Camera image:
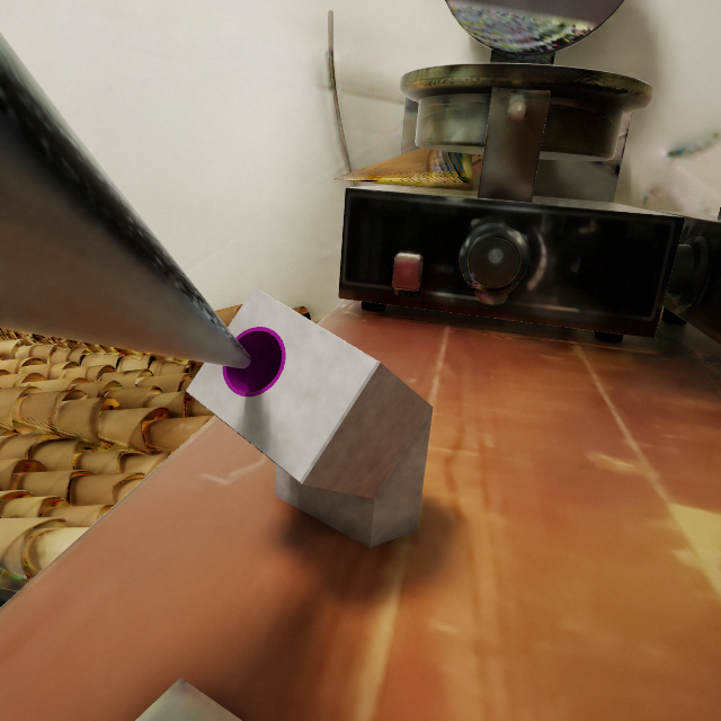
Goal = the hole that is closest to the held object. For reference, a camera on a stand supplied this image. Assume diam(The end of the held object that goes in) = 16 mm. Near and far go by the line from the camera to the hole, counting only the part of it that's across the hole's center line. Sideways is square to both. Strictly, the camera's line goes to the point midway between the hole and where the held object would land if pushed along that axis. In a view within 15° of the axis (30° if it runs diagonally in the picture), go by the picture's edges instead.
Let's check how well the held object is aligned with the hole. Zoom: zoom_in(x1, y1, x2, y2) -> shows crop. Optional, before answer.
zoom_in(60, 230, 330, 500)
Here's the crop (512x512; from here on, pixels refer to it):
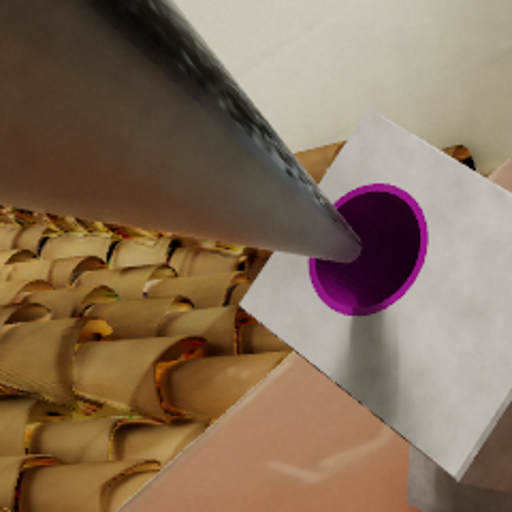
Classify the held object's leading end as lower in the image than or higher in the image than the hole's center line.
Lower
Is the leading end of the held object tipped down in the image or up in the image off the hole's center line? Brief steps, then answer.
Leading end at [356, 253]
30 mm back along its center line: [216, 170]
If it were straight, that would be at [211, 178]
The difference has a component of 9.2 px up in the image
At about 8.93 px/mm, that's 9.2 / 8.93 = 1.0 mm
Its back end leans asin(1.0 / 30) = 2° that way, so its leading end points down in the image
Final answer: Down
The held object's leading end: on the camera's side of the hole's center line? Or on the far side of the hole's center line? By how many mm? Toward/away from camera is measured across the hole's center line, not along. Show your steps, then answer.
Leading end at [356, 253], hole at [366, 248]
Gap along the axis ≈ 3.7 mm
Pushed straight in, it lands at [371, 260]
Its miss has a component of 9.5 px towards the camera
Scale that way ≈ 5.76 px/mm
Offset = 9.5 / 5.76 = 1.6 mm
Final answer: Camera's side, 1.6 mm
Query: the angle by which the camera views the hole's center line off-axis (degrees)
37°
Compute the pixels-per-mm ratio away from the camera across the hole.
5.7
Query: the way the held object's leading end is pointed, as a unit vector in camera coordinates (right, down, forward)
[0.35, 0.32, 0.88]
